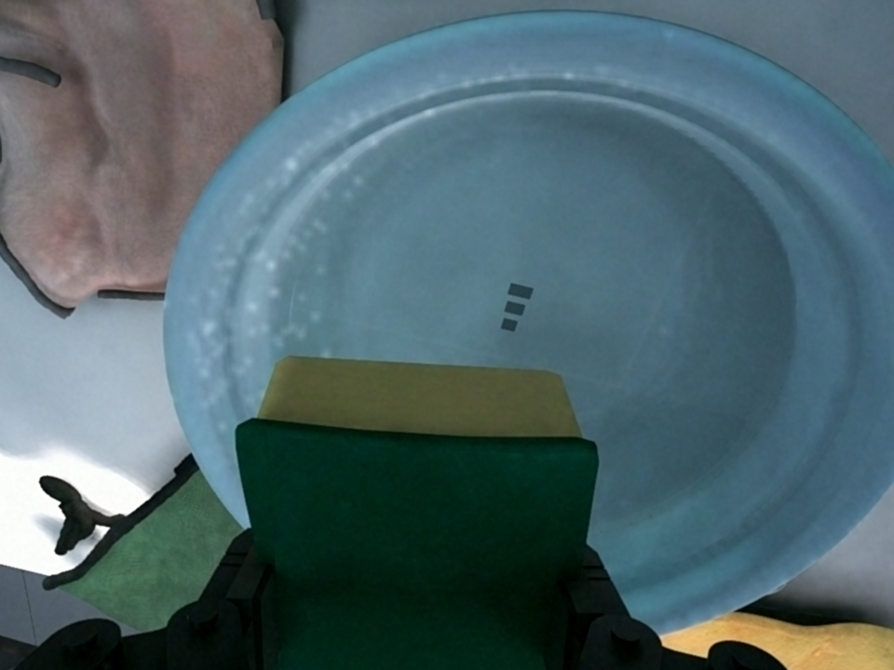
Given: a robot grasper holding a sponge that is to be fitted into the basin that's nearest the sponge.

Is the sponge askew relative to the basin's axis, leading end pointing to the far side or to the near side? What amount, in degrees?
5° to the far side
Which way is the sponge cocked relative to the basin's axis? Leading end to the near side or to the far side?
far side
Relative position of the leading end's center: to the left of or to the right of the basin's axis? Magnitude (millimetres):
27 mm left
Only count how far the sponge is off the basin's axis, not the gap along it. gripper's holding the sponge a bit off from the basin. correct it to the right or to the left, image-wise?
to the right
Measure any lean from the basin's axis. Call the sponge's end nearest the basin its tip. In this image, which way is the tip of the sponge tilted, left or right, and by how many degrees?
Left, 5 degrees
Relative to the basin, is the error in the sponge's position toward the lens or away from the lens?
Toward the lens
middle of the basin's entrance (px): (515, 399)
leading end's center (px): (416, 523)
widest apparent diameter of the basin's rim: 604 px
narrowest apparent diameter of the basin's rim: 494 px
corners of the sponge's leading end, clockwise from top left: (272, 353), (569, 363), (525, 652), (303, 642)
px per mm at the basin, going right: 2.7
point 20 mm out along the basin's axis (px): (515, 433)
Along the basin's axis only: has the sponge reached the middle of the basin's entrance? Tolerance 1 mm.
no
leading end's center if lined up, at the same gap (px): (517, 577)
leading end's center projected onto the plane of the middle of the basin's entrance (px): (445, 357)
